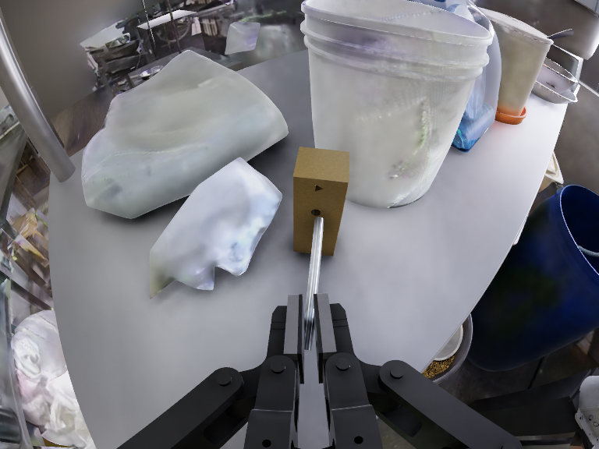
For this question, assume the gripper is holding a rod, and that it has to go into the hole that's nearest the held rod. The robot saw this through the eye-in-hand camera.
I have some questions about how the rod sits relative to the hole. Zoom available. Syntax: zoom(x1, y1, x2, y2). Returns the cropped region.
zoom(260, 190, 360, 290)
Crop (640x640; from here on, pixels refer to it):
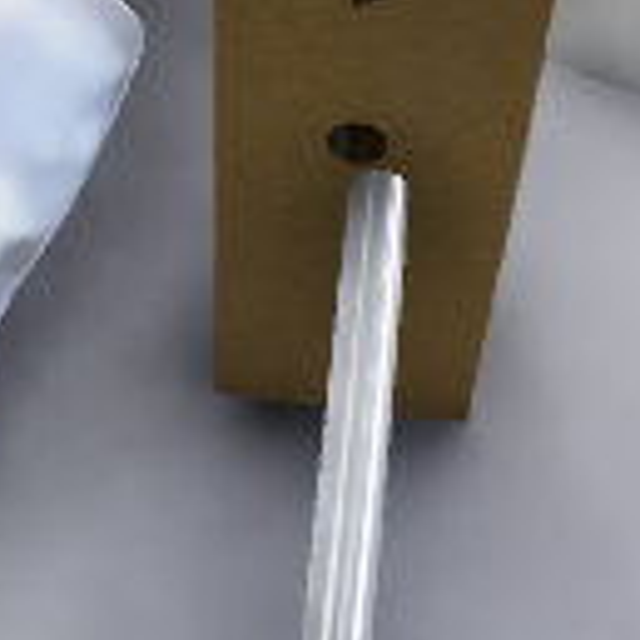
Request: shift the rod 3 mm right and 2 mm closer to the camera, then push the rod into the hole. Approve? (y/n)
No. That move goes the wrong way. Shift the rod 3 mm left and 2 mm closer to the camera. Then guide it straight in.
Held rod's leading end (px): (379, 189)
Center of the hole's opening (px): (357, 143)
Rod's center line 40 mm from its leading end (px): (344, 552)
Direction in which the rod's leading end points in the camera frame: [0.11, -0.79, 0.60]
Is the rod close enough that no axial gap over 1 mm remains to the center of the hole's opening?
No
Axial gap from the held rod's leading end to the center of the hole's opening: 4 mm
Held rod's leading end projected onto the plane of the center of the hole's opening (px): (382, 159)
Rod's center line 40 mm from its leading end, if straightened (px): (337, 551)
